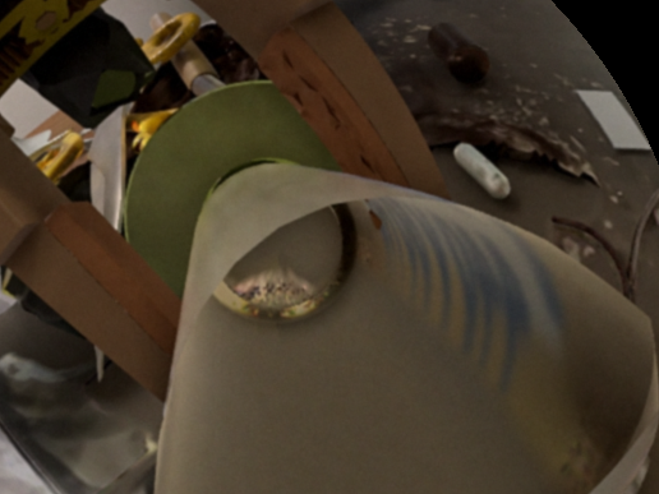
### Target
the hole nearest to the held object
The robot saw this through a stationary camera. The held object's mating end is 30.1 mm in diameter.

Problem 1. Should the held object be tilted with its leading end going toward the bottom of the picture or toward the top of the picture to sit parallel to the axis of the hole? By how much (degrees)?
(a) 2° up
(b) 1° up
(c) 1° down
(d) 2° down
d
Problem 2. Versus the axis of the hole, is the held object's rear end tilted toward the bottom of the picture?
yes
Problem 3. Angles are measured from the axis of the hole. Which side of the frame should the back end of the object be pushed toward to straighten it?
Left
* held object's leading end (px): [277, 245]
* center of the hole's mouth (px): [271, 228]
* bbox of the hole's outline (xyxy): [200, 158, 339, 294]
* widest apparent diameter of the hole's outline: 140 px
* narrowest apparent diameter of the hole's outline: 135 px
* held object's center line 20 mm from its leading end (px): [301, 285]
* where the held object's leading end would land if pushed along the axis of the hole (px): [269, 229]
